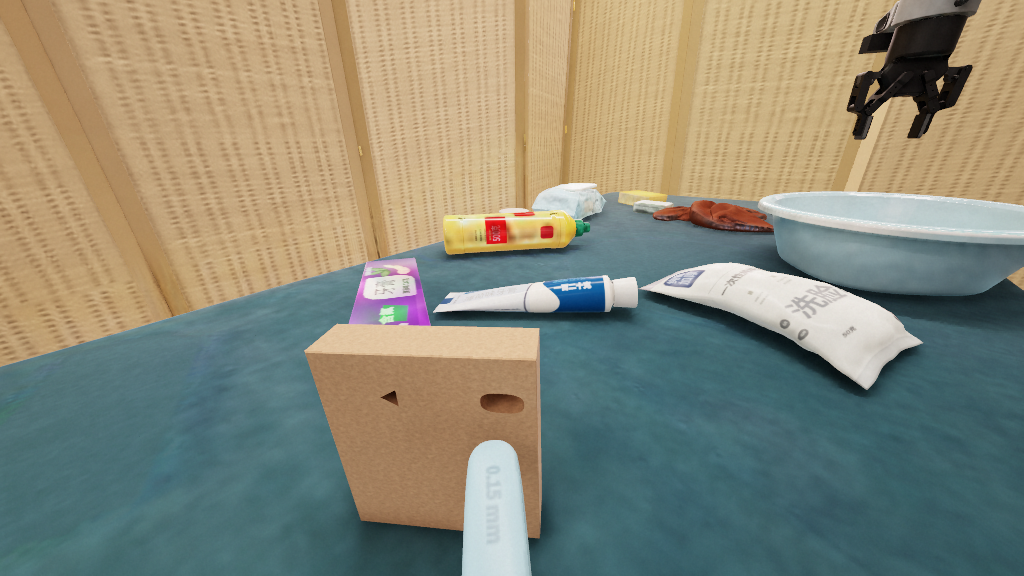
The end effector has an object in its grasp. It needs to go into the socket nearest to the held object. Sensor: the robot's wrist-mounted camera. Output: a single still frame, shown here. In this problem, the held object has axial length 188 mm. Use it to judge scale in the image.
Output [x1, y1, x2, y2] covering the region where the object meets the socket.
[380, 310, 640, 570]
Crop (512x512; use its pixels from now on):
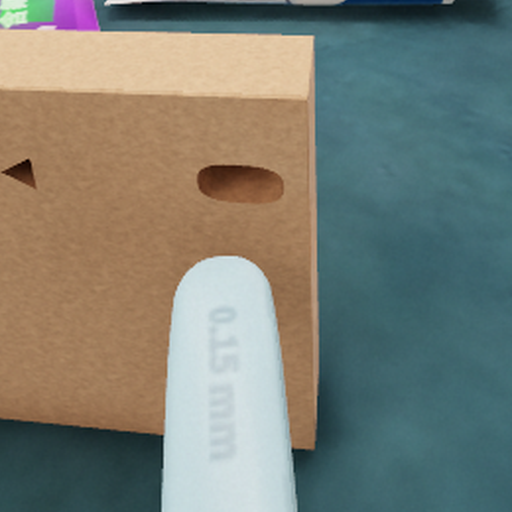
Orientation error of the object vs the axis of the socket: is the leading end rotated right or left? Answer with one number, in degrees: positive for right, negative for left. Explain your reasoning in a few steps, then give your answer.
Leading end at (223, 259)
30 mm back along its center line: (223, 469)
If it were straight, that would be at (179, 463)
The difference has a component of 44.1 px right
At about 8.48 px/mm, that's 44.1 / 8.48 = 5.2 mm
Its tail end leans asin(5.2 / 30) = 10° that way, so its leading end points left
Final answer: -10
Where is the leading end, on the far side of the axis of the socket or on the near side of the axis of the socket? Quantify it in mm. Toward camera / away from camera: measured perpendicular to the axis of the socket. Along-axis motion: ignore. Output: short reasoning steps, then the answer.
Leading end at (223, 259), socket at (240, 184)
Gap along the axis ≈ 16.2 mm
Pushed straight in, it lands at (238, 187)
Its miss has a component of 2.9 px to the far side
Scale that way ≈ 4.27 px/mm
Offset = 2.9 / 4.27 = 0.7 mm
Final answer: Far side, 0.7 mm
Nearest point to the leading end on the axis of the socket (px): (225, 256)
